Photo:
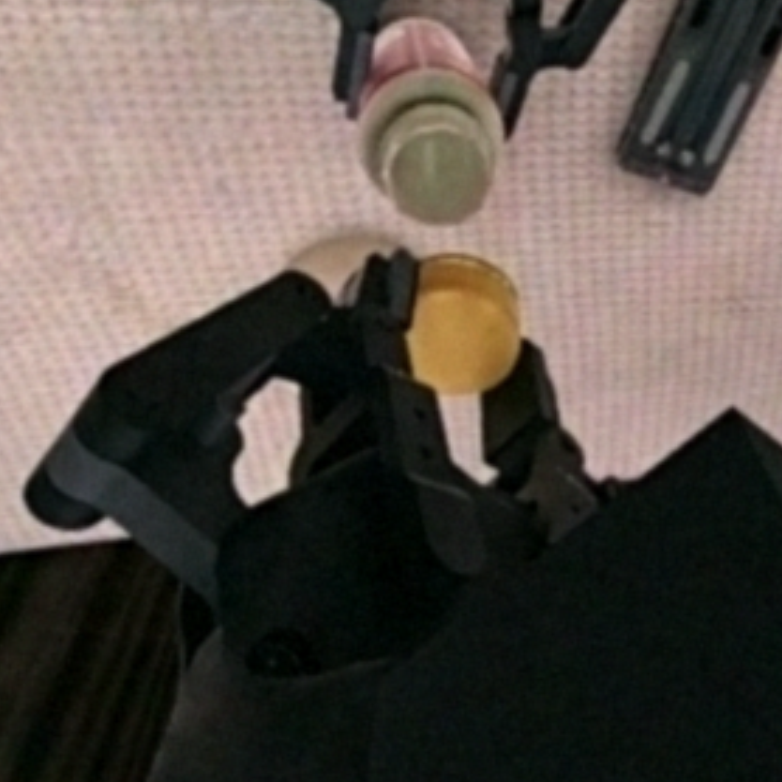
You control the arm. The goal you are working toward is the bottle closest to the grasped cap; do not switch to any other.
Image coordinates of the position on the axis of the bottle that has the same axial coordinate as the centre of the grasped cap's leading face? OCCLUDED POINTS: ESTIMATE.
[444, 214]
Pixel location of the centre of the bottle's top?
[438, 179]
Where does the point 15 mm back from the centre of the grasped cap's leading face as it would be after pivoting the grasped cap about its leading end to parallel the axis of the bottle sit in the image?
[459, 336]
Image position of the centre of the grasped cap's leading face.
[455, 309]
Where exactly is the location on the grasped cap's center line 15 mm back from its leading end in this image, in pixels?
[450, 340]
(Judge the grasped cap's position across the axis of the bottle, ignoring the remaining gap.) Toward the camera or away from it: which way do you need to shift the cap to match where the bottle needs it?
Toward
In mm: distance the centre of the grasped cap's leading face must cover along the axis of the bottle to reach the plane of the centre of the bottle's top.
Unclear at this size: about 19 to 42 mm. A closer look would help.
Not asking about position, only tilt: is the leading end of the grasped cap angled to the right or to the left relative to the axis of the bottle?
Right
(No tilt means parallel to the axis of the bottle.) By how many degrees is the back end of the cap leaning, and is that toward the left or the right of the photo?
9.8°, toward the left.
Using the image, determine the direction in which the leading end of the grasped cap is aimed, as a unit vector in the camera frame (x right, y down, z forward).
[0.03, -0.59, 0.80]
